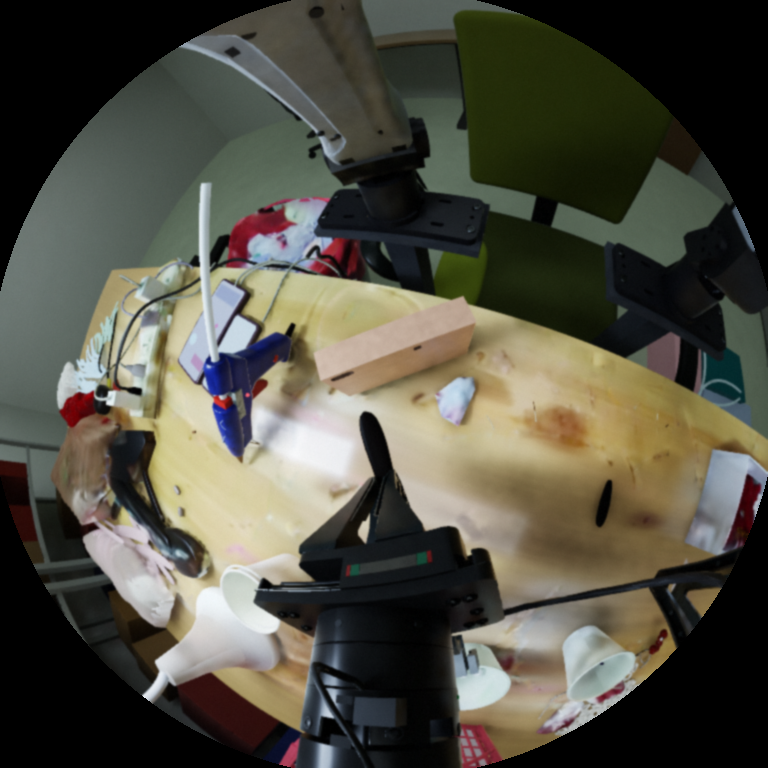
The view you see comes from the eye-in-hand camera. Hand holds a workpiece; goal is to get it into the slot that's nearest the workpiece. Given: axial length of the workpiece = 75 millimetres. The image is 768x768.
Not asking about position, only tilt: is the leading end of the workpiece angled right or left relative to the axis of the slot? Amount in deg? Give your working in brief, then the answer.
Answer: Leading end at [365, 411]
30 mm back along its center line: [377, 453]
If it were straight, that would be at [378, 453]
The difference has a component of 0.6 px left
At about 1.48 px/mm, that's 0.6 / 1.48 = 0.4 mm
Its rear end leans asin(0.4 / 30) = 1° that way, so its leading end points right
Answer: 1° right
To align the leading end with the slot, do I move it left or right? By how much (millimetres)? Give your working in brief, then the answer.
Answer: Leading end at [365, 411], slot at [342, 376]
Gap along the axis ≈ 30.7 mm
Pushed straight in, it lands at [352, 371]
Its miss has a component of 11.5 px right
Scale that way ≈ 1.37 px/mm
Offset = 11.5 / 1.37 = 8.4 mm
Answer: 8.4 mm left
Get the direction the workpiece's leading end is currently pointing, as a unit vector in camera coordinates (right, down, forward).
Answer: [-0.29, -0.93, 0.22]
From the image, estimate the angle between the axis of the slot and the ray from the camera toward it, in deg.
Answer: 71
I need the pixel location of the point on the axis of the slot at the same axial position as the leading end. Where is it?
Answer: [353, 415]
